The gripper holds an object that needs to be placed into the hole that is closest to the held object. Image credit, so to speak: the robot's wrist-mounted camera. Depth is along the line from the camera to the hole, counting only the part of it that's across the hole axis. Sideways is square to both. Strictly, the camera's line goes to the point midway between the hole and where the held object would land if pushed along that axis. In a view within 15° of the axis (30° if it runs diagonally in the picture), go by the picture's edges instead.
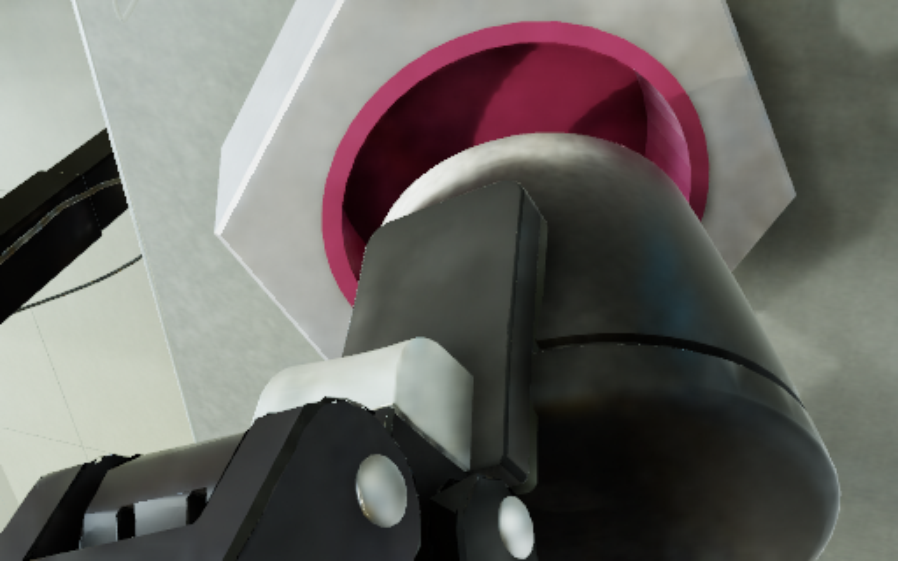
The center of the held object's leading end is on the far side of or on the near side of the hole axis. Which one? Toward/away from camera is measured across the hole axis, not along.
Far side

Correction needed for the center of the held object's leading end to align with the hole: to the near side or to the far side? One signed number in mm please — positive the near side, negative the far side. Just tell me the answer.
+3

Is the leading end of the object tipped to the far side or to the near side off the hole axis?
Near side

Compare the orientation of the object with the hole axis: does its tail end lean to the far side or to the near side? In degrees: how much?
Far side, 6.9°
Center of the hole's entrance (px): x=520, y=215
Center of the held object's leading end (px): x=532, y=262
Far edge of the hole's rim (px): x=574, y=337
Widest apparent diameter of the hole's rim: 359 px
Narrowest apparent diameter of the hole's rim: 300 px
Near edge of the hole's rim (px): x=451, y=62
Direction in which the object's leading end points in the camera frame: [-0.06, -0.70, 0.72]
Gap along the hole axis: 9 mm
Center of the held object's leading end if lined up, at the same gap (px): x=532, y=242
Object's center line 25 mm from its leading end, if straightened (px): x=576, y=361
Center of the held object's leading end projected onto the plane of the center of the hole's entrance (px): x=520, y=234
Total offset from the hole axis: 4 mm
